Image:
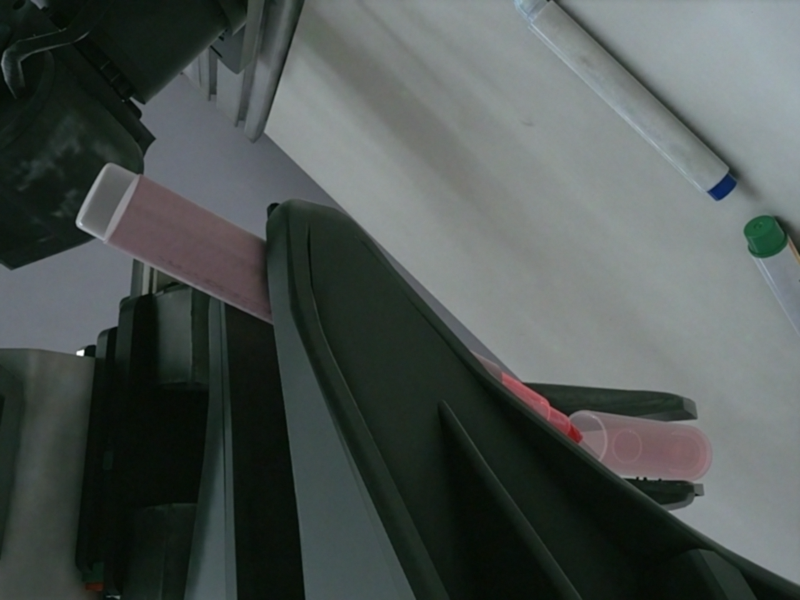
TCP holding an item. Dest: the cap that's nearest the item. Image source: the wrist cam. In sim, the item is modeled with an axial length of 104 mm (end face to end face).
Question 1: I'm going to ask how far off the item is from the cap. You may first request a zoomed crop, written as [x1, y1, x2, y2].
[540, 390, 640, 490]
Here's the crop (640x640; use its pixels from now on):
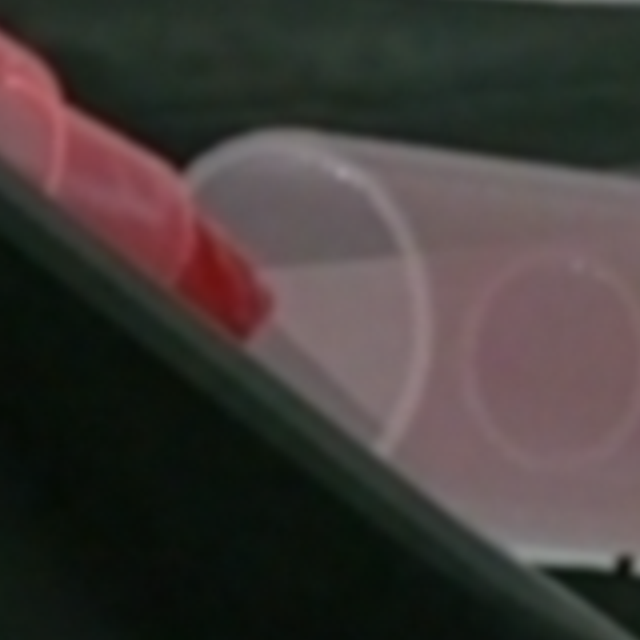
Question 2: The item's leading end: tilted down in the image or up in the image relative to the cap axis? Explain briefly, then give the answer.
Leading end at [258, 329]
10 mm back along its center line: [32, 215]
If it were straight, that would be at [57, 303]
The difference has a component of 85.1 px up in the image
At about 32.63 px/mm, that's 85.1 / 32.63 = 2.6 mm
Its back end leans asin(2.6 / 10) = 15° that way, so its leading end points down in the image
Answer: Down
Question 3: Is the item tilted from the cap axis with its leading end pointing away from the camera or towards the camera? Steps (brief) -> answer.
Leading end at [258, 329]
10 mm back along its center line: [32, 215]
If it were straight, that would be at [57, 303]
The difference has a component of 44.7 px away from the camera
At about 25.4 px/mm, that's 44.7 / 25.4 = 1.8 mm
Its back end leans asin(1.8 / 10) = 10° that way, so its leading end points towards the camera
Answer: Towards
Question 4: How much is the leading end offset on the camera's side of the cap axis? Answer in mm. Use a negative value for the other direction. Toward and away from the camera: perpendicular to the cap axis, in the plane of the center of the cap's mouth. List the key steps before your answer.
Leading end at [258, 329], cap at [275, 323]
Gap along the axis ≈ 3.8 mm
Pushed straight in, it lands at [330, 338]
Its miss has a component of 55.6 px towards the camera
Scale that way ≈ 25.33 px/mm
Offset = 55.6 / 25.33 = 2.2 mm
Answer: 2.2
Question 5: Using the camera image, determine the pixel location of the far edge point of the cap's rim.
[143, 306]
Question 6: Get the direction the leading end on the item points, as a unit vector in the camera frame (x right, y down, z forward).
[0.80, 0.43, 0.42]
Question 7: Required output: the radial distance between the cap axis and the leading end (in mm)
2.2 mm
